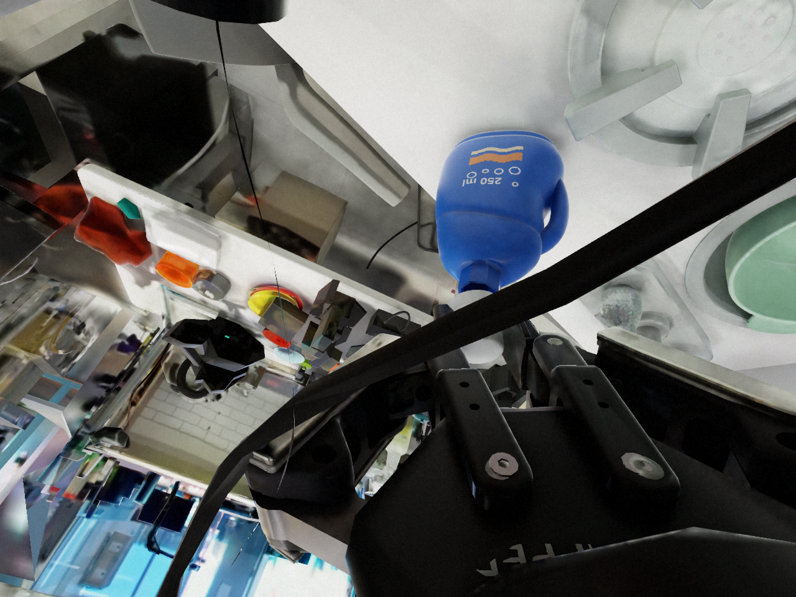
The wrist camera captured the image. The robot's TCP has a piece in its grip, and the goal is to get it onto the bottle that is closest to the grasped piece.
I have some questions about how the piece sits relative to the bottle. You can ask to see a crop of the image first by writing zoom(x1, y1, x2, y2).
zoom(390, 230, 520, 360)
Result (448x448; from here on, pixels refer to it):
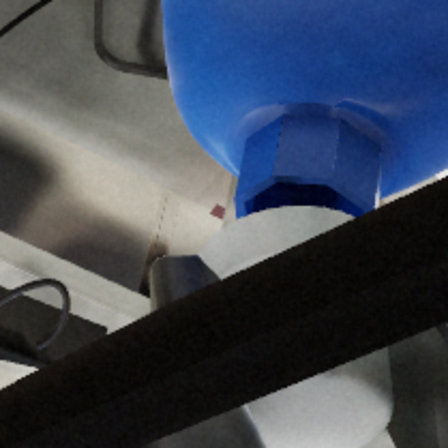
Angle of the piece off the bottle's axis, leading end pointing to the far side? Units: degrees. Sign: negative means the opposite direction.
4
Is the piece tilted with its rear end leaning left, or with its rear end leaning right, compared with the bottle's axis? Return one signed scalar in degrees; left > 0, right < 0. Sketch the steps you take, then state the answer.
Leading end at (289, 267)
20 mm back along its center line: (310, 397)
If it were straight, that would be at (267, 399)
The difference has a component of 41.6 px right
At about 8.52 px/mm, that's 41.6 / 8.52 = 4.9 mm
Its rear end leans asin(4.9 / 20) = 14° that way, so its leading end points left
=> -14
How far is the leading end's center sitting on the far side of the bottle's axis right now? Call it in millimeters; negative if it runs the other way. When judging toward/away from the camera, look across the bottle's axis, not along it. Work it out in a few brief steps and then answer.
Leading end at (289, 267), bottle at (304, 221)
Gap along the axis ≈ 11.2 mm
Pushed straight on, it lands at (299, 202)
Its miss has a component of 18.6 px to the near side
Scale that way ≈ 4.64 px/mm
Offset = 18.6 / 4.64 = 4.0 mm
=> -4.0
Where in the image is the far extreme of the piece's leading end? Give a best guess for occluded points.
(281, 326)
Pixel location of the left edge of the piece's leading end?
(191, 270)
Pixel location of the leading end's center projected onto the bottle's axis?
(293, 286)
